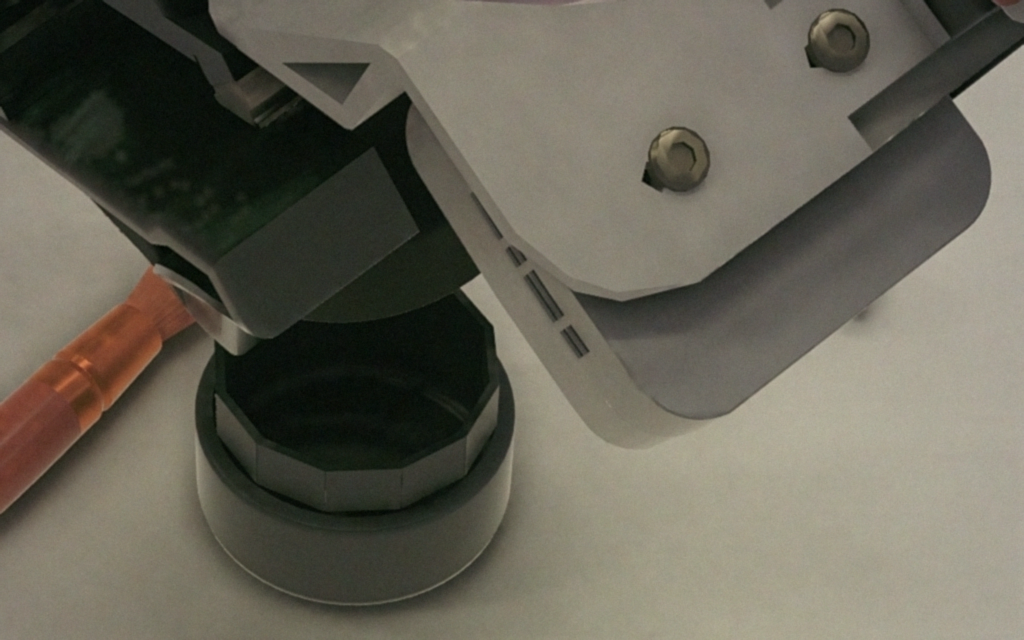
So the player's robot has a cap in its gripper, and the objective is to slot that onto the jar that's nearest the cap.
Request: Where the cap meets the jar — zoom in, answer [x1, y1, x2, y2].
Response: [110, 60, 690, 640]
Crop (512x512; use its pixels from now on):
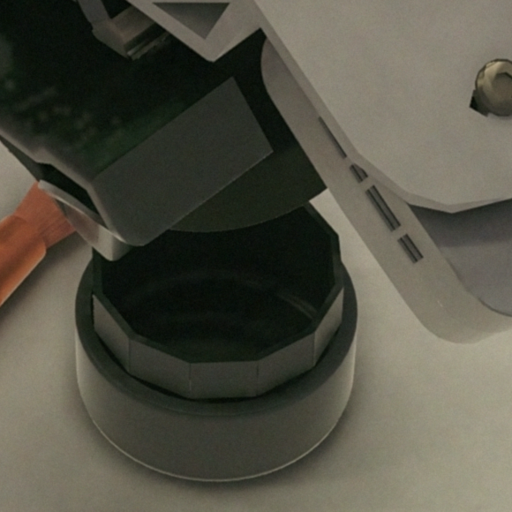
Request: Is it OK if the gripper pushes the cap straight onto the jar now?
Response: Not yet. Swing the cap's tail end 16° right, pivoting on its leading end. Move the cap 2.4 mm left and 2.0 mm towards the camera. Then slide it straight on.
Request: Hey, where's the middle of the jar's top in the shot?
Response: (217, 264)
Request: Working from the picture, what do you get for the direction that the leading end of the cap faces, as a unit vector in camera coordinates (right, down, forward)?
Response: [0.22, 0.64, 0.74]
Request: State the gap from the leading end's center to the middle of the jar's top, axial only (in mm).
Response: 33.5 mm
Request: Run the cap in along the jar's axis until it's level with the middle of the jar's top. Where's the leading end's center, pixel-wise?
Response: (232, 255)
